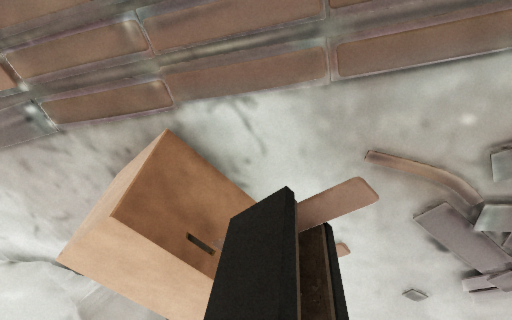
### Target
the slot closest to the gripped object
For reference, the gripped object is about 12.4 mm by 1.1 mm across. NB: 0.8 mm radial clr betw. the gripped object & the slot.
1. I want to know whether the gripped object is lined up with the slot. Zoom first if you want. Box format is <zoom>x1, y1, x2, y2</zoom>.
<zoom>170, 210, 270, 310</zoom>
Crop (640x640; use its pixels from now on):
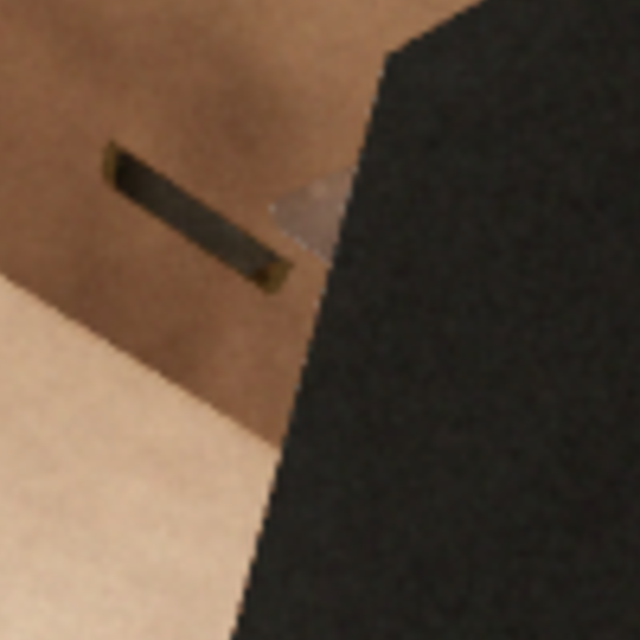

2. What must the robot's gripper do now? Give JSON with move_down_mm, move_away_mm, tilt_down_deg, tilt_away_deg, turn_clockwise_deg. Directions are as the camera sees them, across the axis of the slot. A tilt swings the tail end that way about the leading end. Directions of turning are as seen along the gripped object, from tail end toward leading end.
{"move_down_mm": -6.1, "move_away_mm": -2.8, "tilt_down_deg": -2, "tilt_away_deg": 2, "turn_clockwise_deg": 1}

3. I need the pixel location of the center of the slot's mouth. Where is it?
(196, 221)

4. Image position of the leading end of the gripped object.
(328, 262)

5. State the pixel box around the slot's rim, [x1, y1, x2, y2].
[115, 148, 277, 282]

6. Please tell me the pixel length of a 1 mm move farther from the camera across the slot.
11.8

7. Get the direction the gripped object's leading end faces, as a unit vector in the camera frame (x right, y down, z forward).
[-0.72, 0.44, 0.54]

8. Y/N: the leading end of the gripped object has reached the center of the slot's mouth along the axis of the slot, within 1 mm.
no

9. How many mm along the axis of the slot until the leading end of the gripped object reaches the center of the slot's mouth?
6.4 mm

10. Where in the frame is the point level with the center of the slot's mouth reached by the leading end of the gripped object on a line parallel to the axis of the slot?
(263, 294)

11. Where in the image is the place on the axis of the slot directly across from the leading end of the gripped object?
(259, 187)
